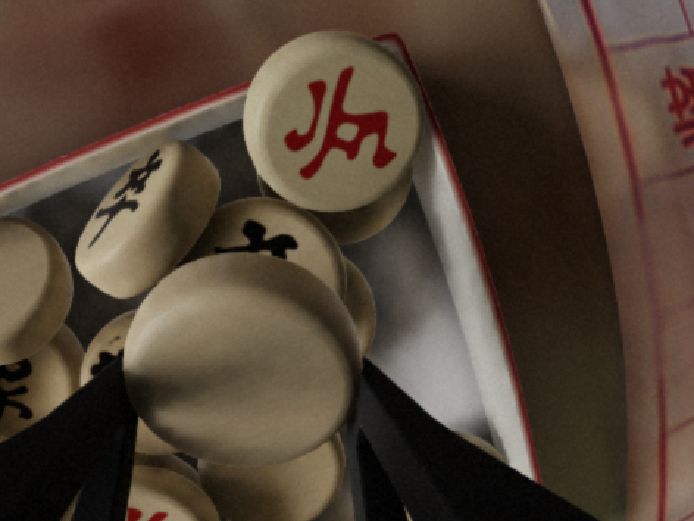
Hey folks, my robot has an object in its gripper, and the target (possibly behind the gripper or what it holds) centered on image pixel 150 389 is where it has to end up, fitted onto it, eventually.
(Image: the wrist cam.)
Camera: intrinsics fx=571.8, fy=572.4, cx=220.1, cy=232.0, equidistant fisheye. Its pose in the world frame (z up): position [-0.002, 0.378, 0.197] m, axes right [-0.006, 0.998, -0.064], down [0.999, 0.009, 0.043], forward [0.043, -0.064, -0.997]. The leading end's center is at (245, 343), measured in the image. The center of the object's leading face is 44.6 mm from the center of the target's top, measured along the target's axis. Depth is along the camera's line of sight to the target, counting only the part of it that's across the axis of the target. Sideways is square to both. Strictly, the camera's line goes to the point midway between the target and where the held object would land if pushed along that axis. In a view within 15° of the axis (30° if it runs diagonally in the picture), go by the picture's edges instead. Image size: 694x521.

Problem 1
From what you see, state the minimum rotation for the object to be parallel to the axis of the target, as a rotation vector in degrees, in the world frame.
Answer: [-2, -23, 0]
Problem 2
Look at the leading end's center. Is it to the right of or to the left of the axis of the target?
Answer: Right
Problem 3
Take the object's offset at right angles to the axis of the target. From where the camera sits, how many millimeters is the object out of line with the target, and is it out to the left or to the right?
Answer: 17 mm, to the right
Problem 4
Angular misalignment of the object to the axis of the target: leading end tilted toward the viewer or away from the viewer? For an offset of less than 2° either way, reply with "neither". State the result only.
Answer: Toward
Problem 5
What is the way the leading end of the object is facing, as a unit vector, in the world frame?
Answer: [-0.40, 0.03, -0.92]
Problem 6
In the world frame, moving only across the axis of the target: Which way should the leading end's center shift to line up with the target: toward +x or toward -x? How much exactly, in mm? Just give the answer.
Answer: +x, 26 mm
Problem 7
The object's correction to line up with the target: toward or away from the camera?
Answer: Away
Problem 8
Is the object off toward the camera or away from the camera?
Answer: toward the camera
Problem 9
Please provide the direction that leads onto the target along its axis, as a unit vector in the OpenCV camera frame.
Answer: [0.06, -0.04, 1.00]
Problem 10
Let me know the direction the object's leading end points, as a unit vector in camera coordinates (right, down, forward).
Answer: [0.09, -0.44, 0.90]
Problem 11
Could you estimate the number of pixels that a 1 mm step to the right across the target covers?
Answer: 3.4
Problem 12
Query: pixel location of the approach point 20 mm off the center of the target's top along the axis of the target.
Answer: (137, 412)
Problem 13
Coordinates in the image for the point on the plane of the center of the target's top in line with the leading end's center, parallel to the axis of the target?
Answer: (248, 306)
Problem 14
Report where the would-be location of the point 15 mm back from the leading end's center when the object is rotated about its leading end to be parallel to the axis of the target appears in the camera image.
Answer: (243, 362)
